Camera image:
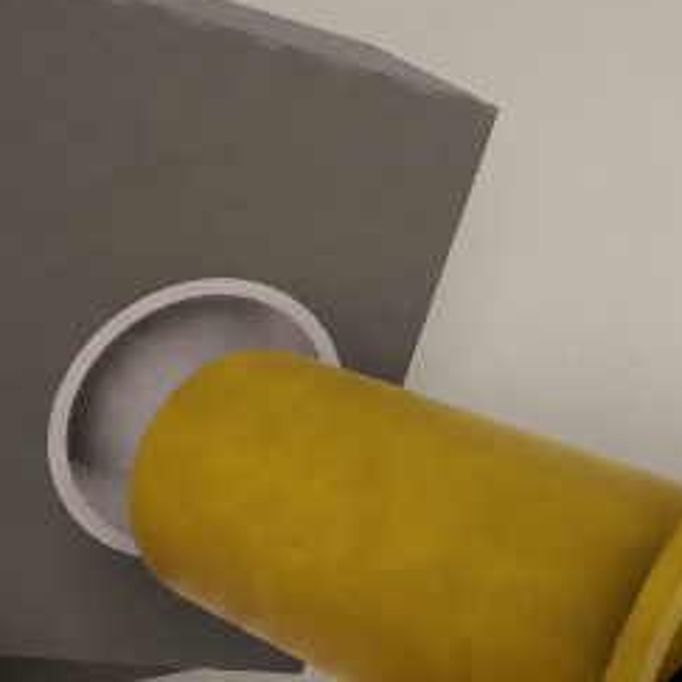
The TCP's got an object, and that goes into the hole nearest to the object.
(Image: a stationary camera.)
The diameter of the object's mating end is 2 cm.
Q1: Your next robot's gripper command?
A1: Tilt the object's rear end 12 deg left and 6 deg down in the image, pivoting on its leading end. Move the object 1.0 mm up in the image. Then slide it straight in.
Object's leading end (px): (243, 473)
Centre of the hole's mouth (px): (202, 421)
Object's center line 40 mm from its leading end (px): (586, 621)
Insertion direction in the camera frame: [-0.57, -0.26, 0.78]
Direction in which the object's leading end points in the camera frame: [-0.72, -0.12, 0.68]
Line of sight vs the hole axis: 30 deg
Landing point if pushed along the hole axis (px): (205, 431)
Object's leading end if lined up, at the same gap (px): (240, 461)
